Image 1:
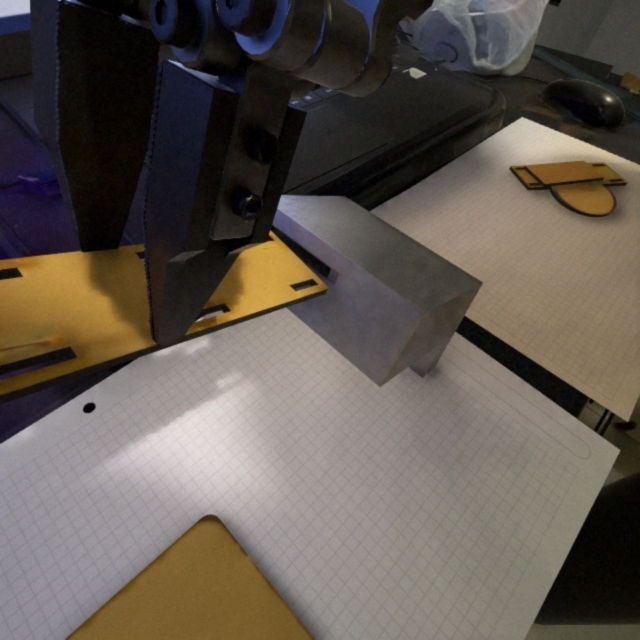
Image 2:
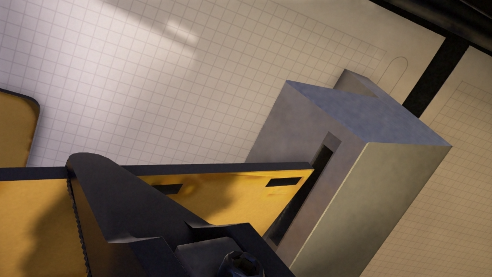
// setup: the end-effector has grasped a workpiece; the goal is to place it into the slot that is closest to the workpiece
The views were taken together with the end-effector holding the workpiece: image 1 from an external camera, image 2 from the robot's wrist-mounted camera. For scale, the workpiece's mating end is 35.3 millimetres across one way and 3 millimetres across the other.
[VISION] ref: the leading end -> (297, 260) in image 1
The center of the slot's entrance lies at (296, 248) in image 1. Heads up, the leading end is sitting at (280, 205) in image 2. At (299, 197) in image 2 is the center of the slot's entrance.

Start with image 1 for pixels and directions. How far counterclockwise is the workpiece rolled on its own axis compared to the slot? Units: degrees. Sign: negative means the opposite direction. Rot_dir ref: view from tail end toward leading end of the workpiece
-9
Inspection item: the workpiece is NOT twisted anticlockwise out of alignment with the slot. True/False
True
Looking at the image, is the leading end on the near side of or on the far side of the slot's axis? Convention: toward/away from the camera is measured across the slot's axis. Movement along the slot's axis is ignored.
near side
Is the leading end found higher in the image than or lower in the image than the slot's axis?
lower
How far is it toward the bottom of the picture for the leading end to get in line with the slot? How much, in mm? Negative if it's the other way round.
-4.7
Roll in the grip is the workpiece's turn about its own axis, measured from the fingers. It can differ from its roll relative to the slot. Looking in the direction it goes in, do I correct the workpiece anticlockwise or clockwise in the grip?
anticlockwise
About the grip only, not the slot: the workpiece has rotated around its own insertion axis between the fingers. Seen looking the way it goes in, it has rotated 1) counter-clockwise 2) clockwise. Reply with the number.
2
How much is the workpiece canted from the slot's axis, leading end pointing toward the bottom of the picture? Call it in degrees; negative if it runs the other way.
-2
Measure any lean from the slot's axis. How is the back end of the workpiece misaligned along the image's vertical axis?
Tilted down
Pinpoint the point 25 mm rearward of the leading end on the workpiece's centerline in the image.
(249, 271)
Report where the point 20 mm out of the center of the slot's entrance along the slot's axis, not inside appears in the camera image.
(258, 253)
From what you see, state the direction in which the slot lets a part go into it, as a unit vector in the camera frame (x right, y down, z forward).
[0.62, -0.23, 0.75]
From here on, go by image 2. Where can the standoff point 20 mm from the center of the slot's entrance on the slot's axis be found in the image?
(254, 202)
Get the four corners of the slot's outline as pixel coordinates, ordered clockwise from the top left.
(323, 143), (333, 152), (277, 246), (268, 237)
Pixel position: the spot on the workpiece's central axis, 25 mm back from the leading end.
(218, 213)
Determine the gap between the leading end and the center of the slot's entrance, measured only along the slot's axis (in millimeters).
3.1
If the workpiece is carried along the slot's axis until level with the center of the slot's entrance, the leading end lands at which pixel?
(287, 204)
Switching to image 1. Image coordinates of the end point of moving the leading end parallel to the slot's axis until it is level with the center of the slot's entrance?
(302, 260)
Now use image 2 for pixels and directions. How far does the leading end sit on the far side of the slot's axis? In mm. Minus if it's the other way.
5.0
